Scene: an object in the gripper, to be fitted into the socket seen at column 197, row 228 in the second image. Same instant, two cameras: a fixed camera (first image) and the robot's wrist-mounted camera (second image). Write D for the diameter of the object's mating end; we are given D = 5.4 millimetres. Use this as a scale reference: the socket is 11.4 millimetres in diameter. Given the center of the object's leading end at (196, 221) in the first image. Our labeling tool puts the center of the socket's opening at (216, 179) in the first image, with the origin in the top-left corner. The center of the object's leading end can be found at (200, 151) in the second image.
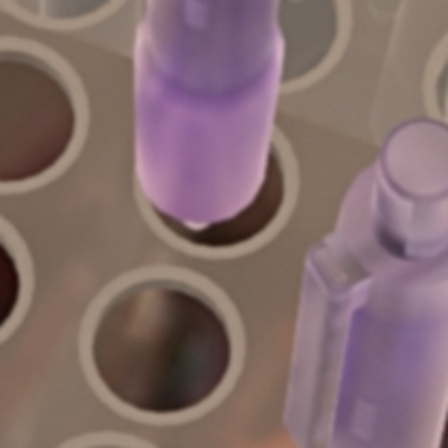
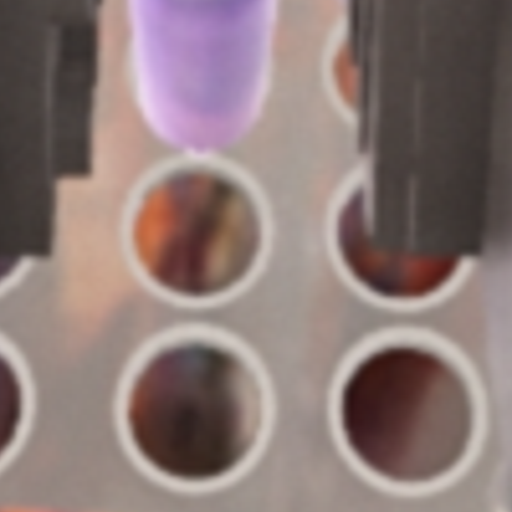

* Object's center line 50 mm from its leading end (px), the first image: (211, 24)
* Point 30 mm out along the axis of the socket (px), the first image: (225, 63)
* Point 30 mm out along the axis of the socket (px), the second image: (200, 121)
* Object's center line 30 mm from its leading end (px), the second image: (202, 29)
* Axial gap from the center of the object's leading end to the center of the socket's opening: 0.49 cm
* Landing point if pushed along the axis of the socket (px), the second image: (199, 167)
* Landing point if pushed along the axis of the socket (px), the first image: (194, 239)

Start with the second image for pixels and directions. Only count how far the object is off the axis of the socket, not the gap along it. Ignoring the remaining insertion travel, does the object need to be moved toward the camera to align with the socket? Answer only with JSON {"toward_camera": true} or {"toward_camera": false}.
{"toward_camera": true}

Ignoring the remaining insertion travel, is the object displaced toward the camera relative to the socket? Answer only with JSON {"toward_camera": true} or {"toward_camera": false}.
{"toward_camera": false}

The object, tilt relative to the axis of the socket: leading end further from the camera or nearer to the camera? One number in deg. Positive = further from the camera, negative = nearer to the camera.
0
